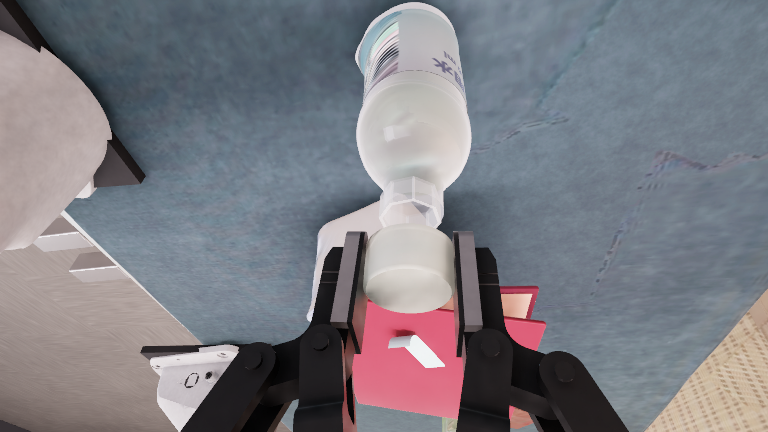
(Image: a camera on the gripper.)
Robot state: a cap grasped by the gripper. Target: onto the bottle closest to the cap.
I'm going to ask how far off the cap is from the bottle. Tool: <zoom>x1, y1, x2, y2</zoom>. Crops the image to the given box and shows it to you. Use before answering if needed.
<zoom>280, 120, 520, 360</zoom>
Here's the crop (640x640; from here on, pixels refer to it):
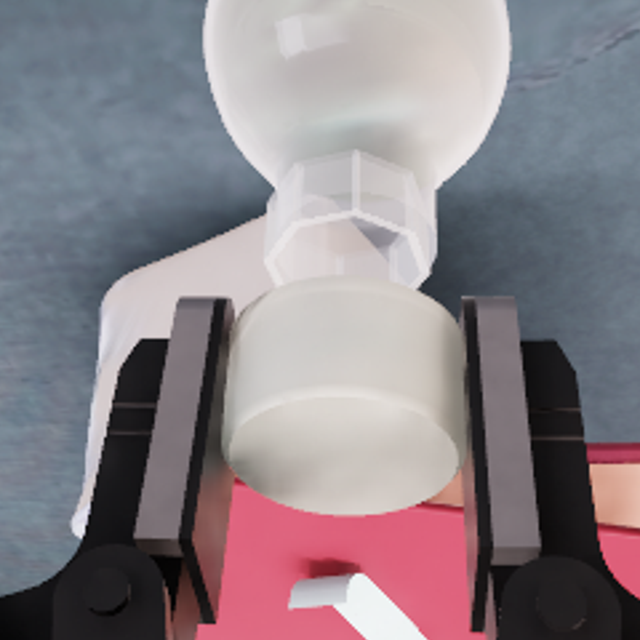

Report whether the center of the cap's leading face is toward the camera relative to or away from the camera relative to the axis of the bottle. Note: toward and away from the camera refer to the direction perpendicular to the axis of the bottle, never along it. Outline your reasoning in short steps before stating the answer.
Leading end at (345, 350), bottle at (346, 267)
Gap along the axis ≈ 25.8 mm
Pushed straight on, it lands at (347, 213)
Its miss has a component of 54.6 px toward the camera
Scale that way ≈ 4.43 px/mm
Offset = 54.6 / 4.43 = 12.3 mm
Final answer: toward

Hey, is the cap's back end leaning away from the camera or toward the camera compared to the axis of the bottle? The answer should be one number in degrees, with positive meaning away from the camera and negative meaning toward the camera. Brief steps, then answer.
If it were straight, the cap would be seen about 53° from end-on
It's seen about 54° from end-on
Its back end leans 54 - 53 = 1° away from the camera, so its leading end points toward the camera
Final answer: 1

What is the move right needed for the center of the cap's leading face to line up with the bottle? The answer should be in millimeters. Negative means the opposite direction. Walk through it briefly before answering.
Leading end at (345, 350), bottle at (346, 267)
Gap along the axis ≈ 25.8 mm
Pushed straight on, it lands at (347, 213)
Its miss has a component of 0.0 px right
Scale that way ≈ 6.52 px/mm
Offset = 0.0 / 6.52 = 0.0 mm
Final answer: 0.0
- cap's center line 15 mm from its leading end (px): (342, 446)
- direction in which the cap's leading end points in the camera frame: [0.06, -0.76, 0.65]
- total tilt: 2°
